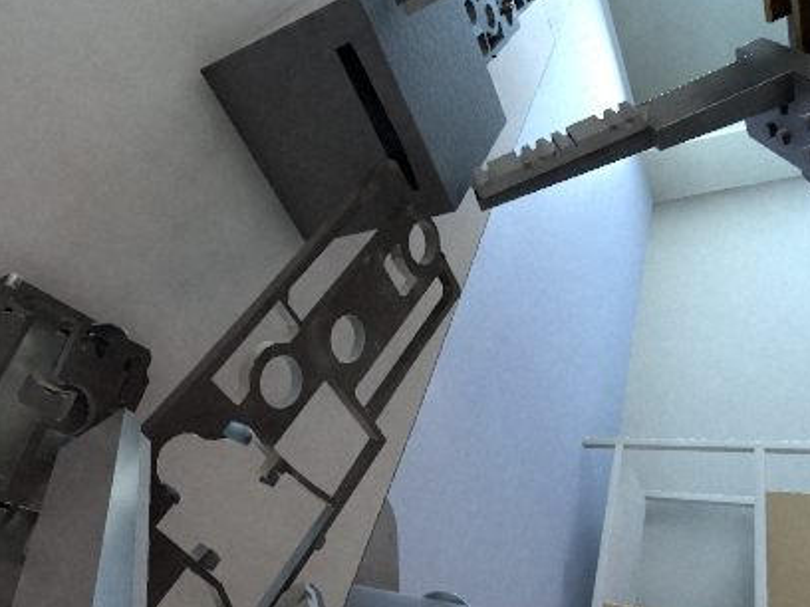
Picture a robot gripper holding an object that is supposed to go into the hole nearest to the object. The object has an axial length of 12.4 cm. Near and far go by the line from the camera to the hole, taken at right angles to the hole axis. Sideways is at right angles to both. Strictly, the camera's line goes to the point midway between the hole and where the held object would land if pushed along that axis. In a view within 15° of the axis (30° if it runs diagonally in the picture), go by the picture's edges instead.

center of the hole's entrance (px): [381, 122]
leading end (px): [429, 223]
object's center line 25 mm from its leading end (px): [372, 296]
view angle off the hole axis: 35 degrees
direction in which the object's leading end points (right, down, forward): [0.52, -0.71, 0.47]
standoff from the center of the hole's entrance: 20.4 mm
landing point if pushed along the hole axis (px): [456, 178]
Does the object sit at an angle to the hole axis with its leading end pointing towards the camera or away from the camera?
towards
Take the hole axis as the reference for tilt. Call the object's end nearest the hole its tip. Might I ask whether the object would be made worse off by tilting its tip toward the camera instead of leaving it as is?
Yes
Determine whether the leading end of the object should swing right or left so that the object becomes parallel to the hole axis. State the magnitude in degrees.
4 degrees left
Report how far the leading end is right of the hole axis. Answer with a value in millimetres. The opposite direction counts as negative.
23.2
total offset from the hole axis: 23.2 mm
